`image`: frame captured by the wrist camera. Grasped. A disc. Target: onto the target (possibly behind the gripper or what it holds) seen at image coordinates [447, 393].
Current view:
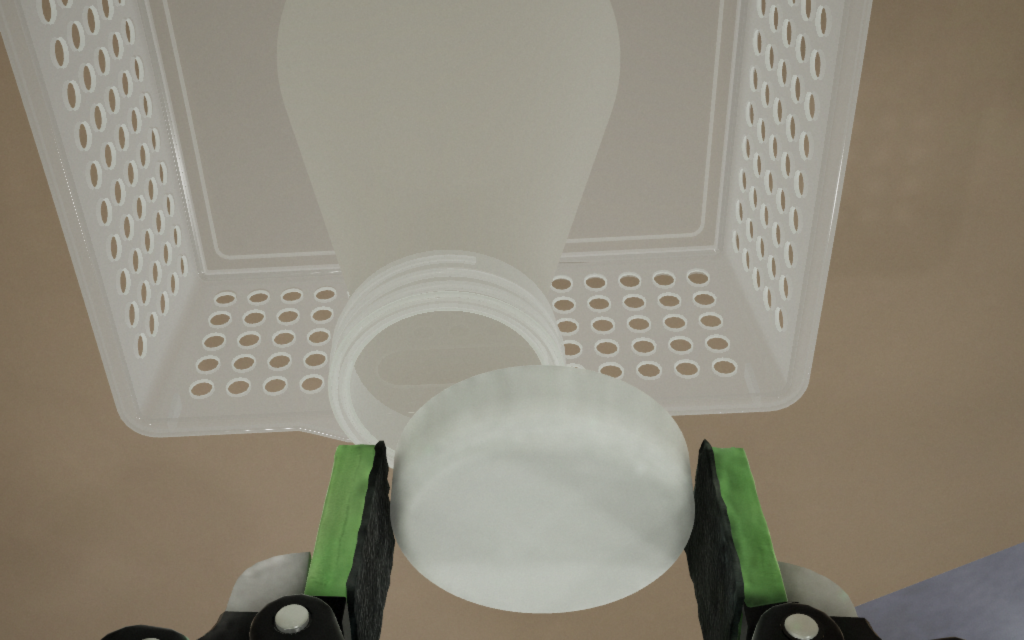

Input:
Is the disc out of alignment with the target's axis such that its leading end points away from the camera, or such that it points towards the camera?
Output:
Towards
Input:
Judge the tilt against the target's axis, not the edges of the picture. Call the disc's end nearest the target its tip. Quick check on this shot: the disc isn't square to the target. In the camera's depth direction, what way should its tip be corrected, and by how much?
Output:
Away from the camera, 6.0°
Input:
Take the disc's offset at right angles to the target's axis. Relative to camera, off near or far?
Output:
Far
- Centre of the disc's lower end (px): (541, 467)
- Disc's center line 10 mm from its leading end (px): (541, 511)
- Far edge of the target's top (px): (454, 482)
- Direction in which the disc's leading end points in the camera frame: [0.01, -0.66, 0.75]
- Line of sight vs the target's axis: 39.3°
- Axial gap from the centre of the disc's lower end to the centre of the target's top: 16 mm
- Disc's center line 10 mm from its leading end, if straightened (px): (545, 507)
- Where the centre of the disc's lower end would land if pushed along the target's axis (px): (535, 410)
